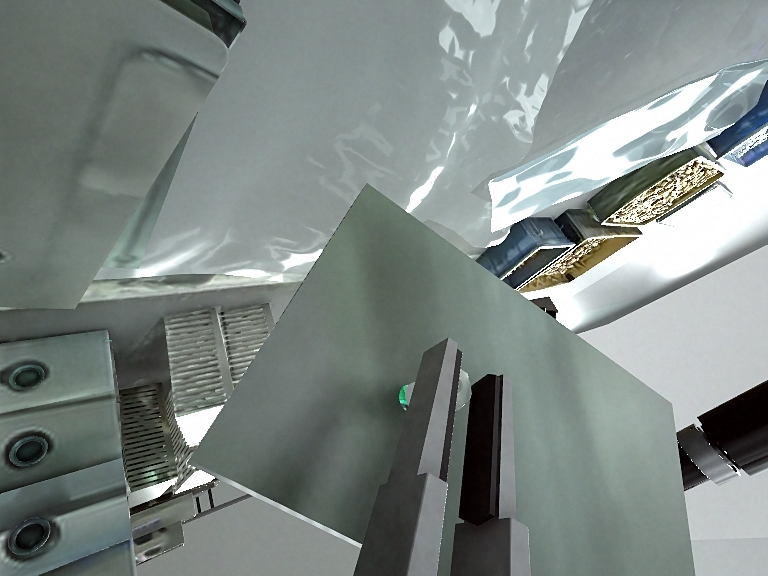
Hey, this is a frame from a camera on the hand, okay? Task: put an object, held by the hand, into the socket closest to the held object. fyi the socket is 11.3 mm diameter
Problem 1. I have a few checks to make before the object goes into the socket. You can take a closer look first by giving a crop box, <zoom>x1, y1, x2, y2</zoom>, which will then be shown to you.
<zoom>360, 340, 460, 440</zoom>
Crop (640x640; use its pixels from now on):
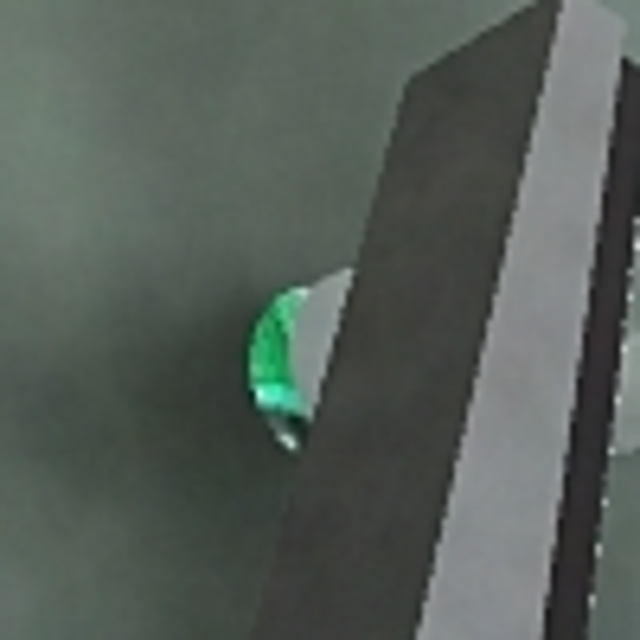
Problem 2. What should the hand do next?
Tilt the object's back end 3° toward the top of the picture, pivoting on its leading end. Then push it straight in.
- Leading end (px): (355, 362)
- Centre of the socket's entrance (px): (327, 374)
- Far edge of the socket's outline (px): (394, 349)
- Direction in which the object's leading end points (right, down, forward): [-0.52, 0.38, 0.77]
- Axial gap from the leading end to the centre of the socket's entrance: 3.4 mm
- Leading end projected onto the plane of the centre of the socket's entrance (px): (326, 373)
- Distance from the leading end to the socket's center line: 0.1 mm
